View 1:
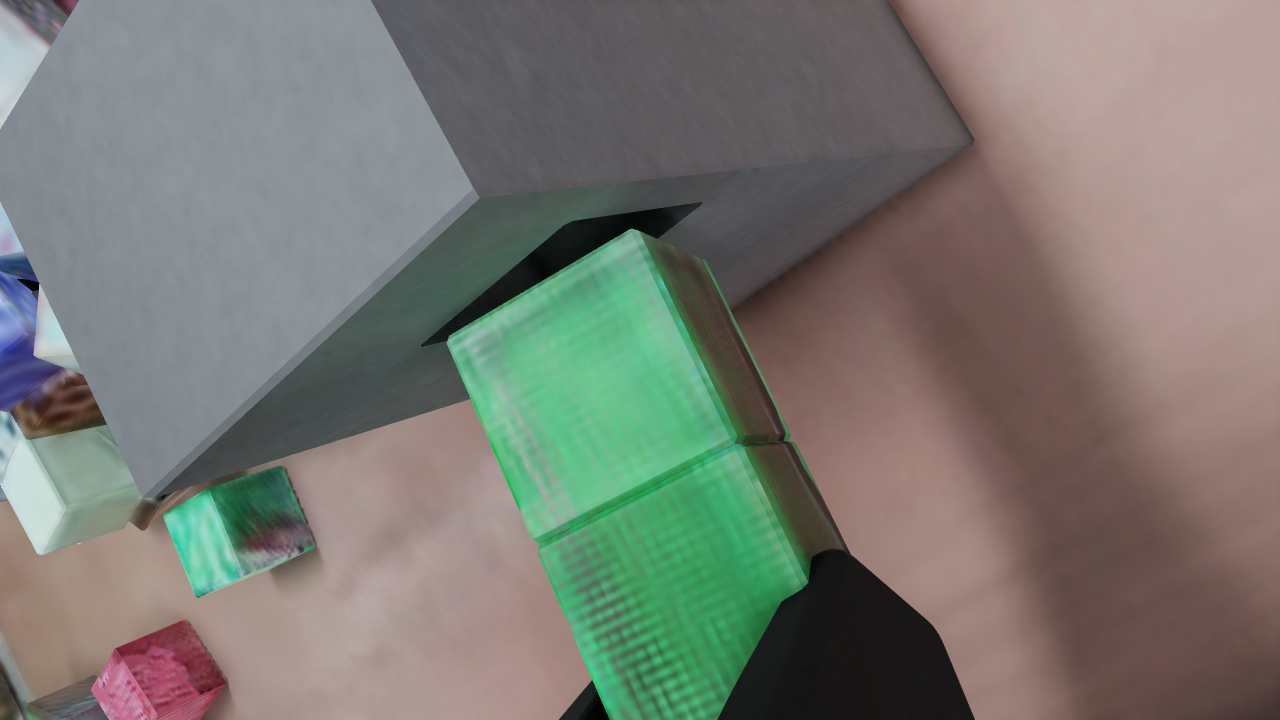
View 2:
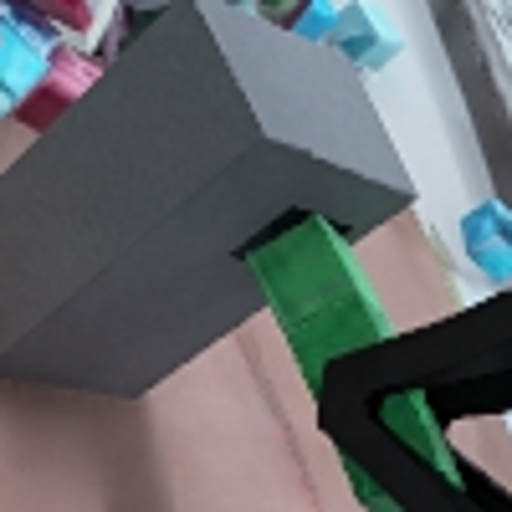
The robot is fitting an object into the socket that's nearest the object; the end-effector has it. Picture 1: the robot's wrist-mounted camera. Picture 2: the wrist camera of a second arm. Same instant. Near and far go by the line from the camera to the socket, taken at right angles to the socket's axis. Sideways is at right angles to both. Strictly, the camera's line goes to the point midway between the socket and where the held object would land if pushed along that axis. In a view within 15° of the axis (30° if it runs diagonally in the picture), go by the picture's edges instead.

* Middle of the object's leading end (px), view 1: (581, 295)
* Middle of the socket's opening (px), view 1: (564, 273)
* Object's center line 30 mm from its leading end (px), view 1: (719, 592)
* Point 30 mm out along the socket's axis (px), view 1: (720, 554)
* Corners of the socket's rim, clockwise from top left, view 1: (417, 348), (568, 221), (705, 201), (562, 312)
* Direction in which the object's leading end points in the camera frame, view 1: [-0.42, -0.89, 0.20]
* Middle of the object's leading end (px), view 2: (299, 252)
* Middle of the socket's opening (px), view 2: (290, 241)
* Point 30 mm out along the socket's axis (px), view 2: (341, 364)
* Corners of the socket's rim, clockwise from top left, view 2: (226, 256), (291, 205), (354, 228), (289, 275)
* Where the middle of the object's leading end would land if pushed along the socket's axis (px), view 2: (294, 241)
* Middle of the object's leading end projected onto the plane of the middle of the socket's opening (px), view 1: (567, 269)
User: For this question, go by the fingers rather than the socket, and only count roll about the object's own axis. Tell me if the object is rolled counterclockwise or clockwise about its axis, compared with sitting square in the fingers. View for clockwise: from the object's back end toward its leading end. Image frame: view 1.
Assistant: Clockwise
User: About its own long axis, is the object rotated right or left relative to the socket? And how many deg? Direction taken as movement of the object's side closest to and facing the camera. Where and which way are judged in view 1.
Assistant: Right, 19.1°
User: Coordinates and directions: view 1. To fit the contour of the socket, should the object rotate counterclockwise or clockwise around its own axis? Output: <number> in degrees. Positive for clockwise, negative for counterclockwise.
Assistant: -19.1
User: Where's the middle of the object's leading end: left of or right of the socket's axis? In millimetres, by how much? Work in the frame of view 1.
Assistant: Right, 0.4 mm
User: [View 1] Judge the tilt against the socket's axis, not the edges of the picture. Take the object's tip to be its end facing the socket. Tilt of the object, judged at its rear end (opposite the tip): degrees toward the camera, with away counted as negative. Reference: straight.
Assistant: 3.8°
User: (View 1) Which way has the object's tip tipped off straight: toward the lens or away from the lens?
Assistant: Away from the lens, by 3.8°.
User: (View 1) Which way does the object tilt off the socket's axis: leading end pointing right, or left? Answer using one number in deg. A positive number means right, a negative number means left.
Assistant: 3.9
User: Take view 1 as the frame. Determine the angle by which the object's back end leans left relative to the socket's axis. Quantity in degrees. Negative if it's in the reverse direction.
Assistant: 3.9
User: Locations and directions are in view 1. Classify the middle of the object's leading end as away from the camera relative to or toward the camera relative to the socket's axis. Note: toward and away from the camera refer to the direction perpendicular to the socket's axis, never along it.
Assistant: Toward
